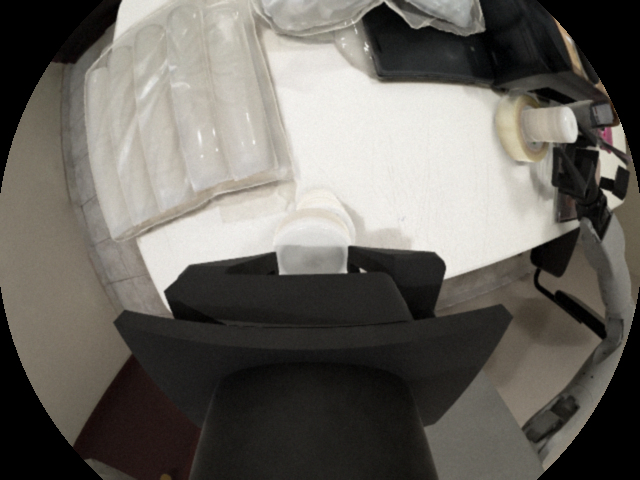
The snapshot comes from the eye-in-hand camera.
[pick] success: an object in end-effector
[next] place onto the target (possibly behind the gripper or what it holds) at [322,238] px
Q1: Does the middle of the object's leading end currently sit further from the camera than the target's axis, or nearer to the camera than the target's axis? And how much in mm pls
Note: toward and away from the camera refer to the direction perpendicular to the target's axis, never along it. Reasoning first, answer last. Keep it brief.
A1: Leading end at (312, 241), target at (322, 238)
Gap along the axis ≈ 12.8 mm
Pushed straight on, it lands at (312, 236)
Its miss has a component of 3.6 px nearer to the camera
Scale that way ≈ 1.24 px/mm
Offset = 3.6 / 1.24 = 2.9 mm
Final answer: Nearer, 2.9 mm

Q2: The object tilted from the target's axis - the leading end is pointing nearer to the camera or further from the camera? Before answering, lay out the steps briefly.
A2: If it were straight, the object would be seen about 19° from end-on
It's seen about 34° from end-on
Its back end leans 34 - 19 = 15° further from the camera, so its leading end points nearer to the camera
Final answer: Nearer
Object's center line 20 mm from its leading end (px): (312, 259)
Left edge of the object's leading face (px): (275, 244)
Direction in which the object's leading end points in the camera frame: [-0.03, -0.56, 0.83]
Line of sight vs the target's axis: 19°
